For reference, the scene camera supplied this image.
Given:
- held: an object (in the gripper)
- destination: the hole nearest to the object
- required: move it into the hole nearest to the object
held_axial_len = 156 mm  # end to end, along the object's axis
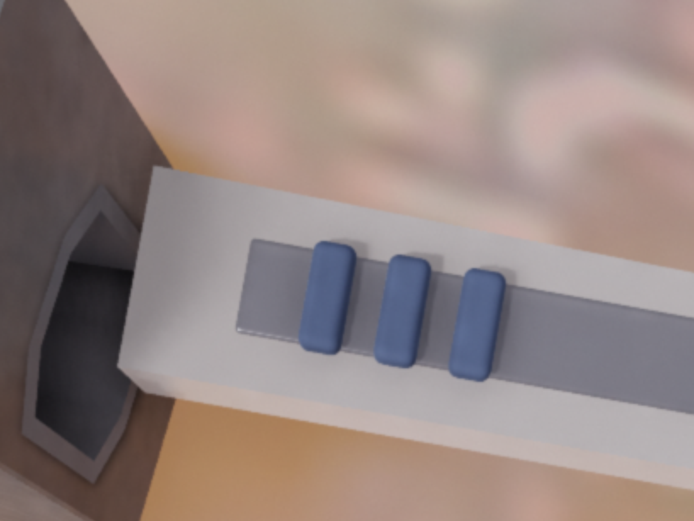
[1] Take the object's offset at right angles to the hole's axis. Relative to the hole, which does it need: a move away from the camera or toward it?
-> toward
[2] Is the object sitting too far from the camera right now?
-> Yes
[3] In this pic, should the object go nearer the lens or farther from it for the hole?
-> Nearer
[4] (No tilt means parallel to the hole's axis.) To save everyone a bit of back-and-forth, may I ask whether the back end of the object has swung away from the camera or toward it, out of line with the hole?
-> Away
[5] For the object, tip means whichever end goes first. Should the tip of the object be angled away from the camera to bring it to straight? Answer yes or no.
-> yes
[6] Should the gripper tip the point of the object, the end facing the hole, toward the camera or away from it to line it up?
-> Away from it
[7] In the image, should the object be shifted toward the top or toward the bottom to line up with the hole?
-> Toward the bottom
